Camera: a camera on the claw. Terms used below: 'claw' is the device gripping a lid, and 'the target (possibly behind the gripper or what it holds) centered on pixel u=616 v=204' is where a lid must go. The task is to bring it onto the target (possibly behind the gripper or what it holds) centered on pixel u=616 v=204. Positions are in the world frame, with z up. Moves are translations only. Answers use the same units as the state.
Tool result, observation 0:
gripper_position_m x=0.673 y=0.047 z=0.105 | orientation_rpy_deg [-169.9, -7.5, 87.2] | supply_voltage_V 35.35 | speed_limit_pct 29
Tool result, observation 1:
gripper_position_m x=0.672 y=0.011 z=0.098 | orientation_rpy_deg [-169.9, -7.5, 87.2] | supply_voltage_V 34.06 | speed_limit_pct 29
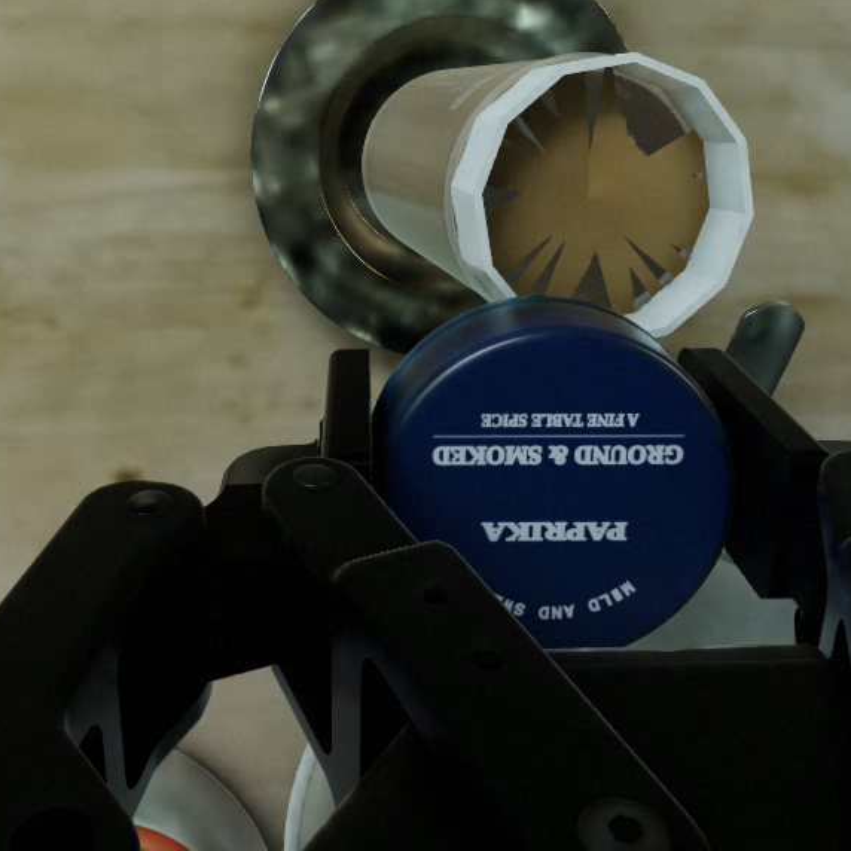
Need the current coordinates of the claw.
x=0.672 y=0.011 z=0.098

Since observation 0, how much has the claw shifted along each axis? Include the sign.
x=-0.001 y=-0.036 z=-0.007
